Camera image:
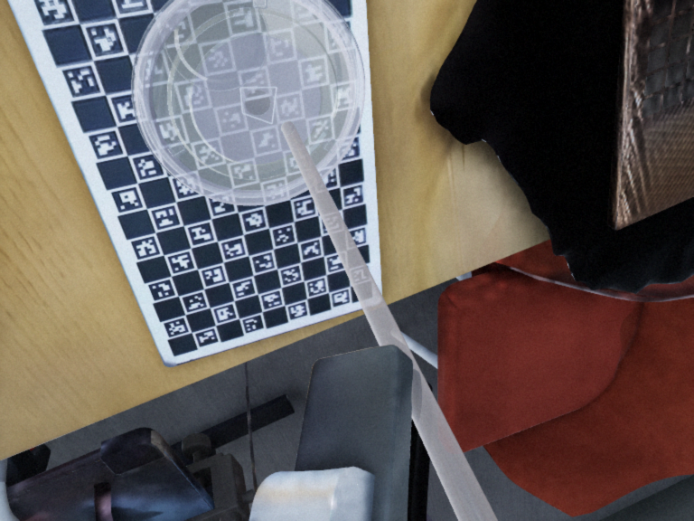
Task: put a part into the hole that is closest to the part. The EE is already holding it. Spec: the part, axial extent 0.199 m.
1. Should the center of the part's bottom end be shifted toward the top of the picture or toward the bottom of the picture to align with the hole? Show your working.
Leading end at x=288, y=127, hole at x=261, y=103
Gap along the axis ≈ 14.6 mm
Pushed straight in, it lands at x=280, y=116
Its miss has a component of 14.5 px toward the bottom of the picture
Scale that way ≈ 2.24 px/mm
Offset = 14.5 / 2.24 = 6.5 mm
So: Up

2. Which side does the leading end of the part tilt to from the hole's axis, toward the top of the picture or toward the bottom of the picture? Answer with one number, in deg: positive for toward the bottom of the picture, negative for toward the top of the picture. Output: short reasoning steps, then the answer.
Leading end at x=288, y=127
50 mm back along its center line: x=313, y=180
If it were straight, that would be at x=320, y=177
The difference has a component of 1.4 px toward the bottom of the picture
At about 2.59 px/mm, that's 1.4 / 2.59 = 0.5 mm
Its tail end leans asin(0.5 / 50) = 1° that way, so its leading end points toward the top of the picture
So: -1

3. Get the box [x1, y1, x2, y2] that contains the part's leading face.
[281, 120, 295, 134]

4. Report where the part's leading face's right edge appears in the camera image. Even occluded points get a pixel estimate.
x=295, y=127

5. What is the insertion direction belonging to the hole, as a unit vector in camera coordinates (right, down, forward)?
[-0.31, -0.55, 0.78]

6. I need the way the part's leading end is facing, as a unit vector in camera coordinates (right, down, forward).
[-0.26, -0.56, 0.78]
